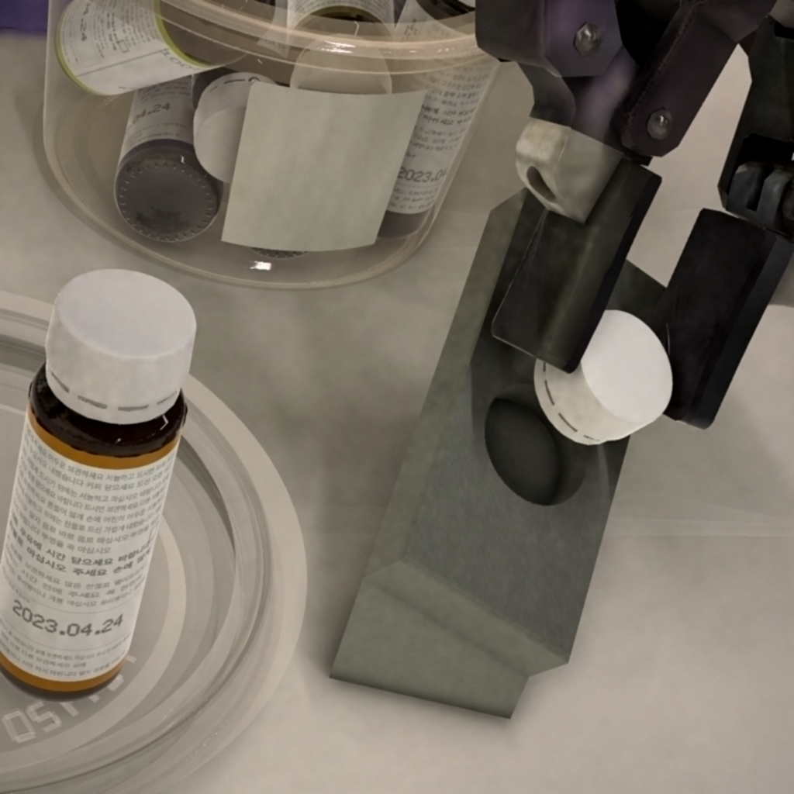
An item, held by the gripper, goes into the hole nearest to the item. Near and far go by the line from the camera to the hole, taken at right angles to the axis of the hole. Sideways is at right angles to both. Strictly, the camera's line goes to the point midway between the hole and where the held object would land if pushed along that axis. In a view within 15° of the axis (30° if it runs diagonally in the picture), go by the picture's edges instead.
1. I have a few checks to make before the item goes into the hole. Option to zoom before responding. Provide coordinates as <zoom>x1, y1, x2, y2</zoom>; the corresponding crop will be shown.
<zoom>340, 230, 720, 610</zoom>
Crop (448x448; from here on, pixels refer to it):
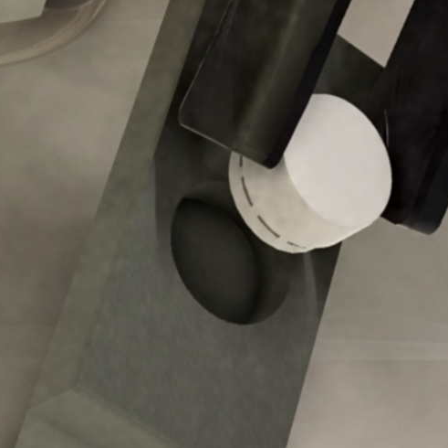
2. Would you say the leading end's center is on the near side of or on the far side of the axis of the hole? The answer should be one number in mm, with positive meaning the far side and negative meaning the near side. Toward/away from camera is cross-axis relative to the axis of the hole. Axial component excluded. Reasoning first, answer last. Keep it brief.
Leading end at (281,188), hole at (231,252)
Gap along the axis ≈ 10.6 mm
Pushed straight in, it lands at (240,210)
Its miss has a component of 26.7 px to the far side
Scale that way ≈ 4.75 px/mm
Offset = 26.7 / 4.75 = 5.6 mm
=> 5.6
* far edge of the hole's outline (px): (280,227)
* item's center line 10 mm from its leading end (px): (323,167)
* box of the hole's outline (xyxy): [170, 181, 290, 324]
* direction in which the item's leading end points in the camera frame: [-0.55, 0.31, 0.77]
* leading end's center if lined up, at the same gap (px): (273,231)
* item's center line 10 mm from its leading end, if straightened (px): (323,167)
